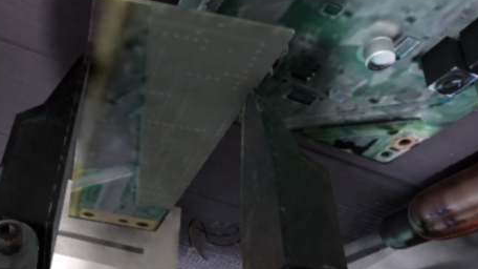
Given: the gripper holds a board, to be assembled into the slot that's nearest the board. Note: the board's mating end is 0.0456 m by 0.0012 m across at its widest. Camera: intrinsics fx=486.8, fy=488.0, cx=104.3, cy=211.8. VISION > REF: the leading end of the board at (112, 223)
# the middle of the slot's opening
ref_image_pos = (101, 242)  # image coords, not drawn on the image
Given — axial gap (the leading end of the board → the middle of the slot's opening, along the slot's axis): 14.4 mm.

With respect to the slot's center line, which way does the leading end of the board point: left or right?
right

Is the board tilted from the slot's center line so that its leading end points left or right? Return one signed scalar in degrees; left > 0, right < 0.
-9

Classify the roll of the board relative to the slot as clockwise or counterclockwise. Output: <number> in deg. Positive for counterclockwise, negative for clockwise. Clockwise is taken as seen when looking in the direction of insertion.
1

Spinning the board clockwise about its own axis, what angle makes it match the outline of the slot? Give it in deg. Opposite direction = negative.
1

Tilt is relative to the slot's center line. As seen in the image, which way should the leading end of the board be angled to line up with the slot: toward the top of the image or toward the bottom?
bottom

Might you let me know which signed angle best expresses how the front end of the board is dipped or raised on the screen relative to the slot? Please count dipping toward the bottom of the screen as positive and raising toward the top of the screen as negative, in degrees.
-6°

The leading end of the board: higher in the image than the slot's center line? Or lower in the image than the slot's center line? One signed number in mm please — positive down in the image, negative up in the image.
-4.6

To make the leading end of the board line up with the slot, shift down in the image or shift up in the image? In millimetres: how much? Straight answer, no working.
4.6 mm down

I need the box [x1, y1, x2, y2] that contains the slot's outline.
[57, 229, 144, 254]

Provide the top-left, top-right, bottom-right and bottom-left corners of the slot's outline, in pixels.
(58, 229), (144, 249), (143, 254), (57, 234)

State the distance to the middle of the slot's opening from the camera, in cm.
25.8 cm

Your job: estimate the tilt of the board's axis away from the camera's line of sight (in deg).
19

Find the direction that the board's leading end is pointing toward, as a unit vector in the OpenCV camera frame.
[-0.11, 0.33, 0.94]
